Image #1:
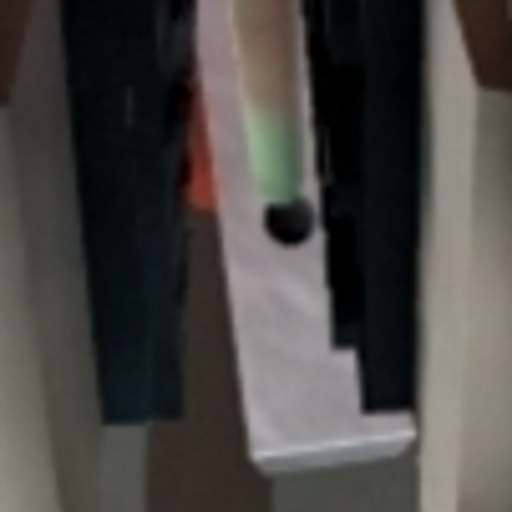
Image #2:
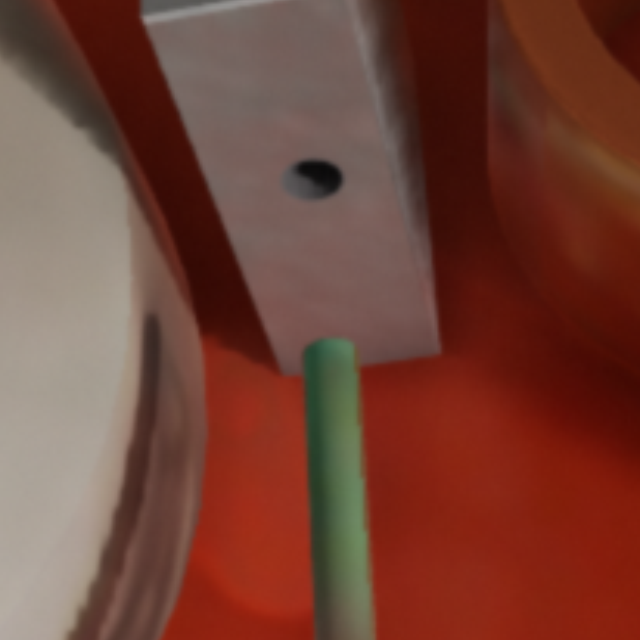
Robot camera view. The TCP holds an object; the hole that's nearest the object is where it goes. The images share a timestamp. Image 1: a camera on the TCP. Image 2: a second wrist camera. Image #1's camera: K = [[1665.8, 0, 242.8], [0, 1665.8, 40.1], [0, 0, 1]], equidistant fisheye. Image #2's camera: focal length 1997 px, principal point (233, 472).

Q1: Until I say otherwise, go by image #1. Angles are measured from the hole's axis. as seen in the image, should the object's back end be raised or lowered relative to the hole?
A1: it should be lowered.

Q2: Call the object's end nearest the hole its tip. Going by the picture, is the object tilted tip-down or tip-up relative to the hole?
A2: tip-down
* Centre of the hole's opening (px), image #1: (290, 219)
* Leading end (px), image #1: (278, 177)
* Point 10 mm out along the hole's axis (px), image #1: (288, 205)
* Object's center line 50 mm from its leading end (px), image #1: (266, 36)
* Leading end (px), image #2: (330, 350)
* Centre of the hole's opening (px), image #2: (312, 180)
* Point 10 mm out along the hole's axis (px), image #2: (316, 244)
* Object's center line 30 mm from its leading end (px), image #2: (342, 584)
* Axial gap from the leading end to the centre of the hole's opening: 25 mm
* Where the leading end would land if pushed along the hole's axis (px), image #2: (320, 181)
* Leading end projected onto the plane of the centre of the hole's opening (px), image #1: (283, 216)
